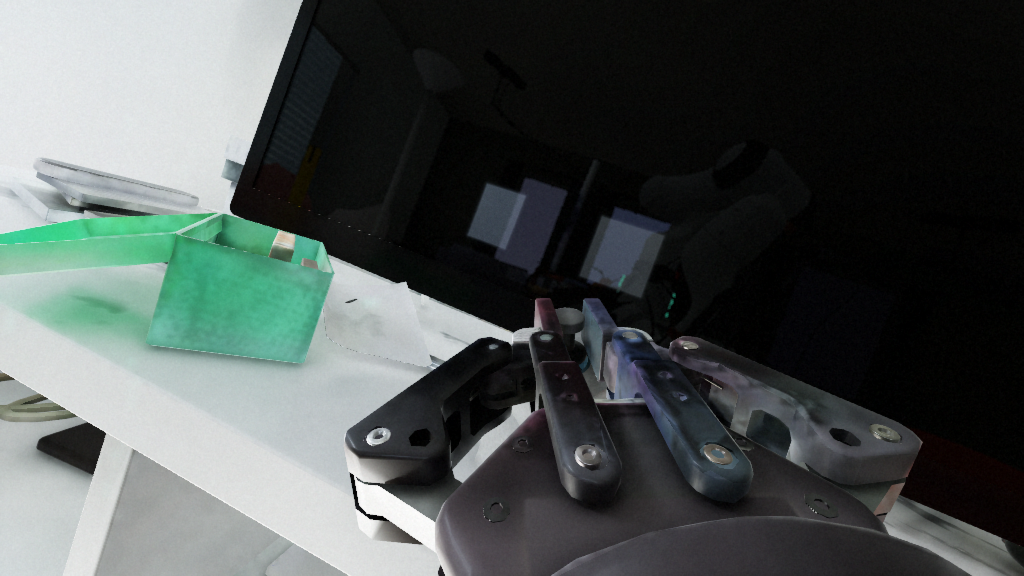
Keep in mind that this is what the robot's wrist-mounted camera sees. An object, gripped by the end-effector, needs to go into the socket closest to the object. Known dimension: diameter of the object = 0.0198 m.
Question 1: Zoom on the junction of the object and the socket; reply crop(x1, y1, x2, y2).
crop(520, 270, 620, 370)
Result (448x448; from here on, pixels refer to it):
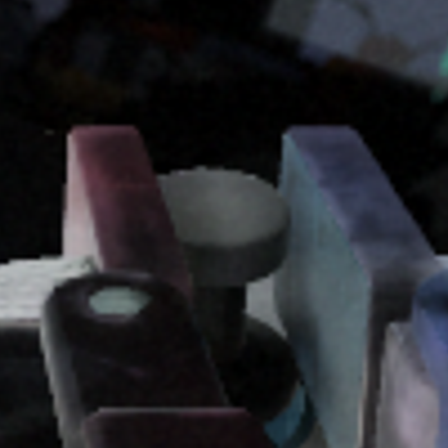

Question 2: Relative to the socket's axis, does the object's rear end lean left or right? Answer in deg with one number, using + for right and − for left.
0

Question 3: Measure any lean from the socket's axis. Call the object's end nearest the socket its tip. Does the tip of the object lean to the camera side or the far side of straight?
It leans to the camera side, by 9°.

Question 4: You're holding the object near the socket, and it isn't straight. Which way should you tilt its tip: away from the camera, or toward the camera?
away

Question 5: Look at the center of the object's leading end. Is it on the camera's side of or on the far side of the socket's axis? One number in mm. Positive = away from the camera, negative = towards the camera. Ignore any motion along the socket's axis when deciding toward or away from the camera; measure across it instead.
0.4

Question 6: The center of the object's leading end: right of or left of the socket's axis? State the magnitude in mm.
0.3 mm left
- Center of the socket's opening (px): [206, 392]
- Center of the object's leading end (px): [204, 380]
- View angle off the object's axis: 53°
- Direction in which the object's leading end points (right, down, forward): [0.03, 0.90, 0.44]
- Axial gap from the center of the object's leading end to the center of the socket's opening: 1.5 mm
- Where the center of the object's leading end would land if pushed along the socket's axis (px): [204, 389]
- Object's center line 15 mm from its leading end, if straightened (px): [209, 275]
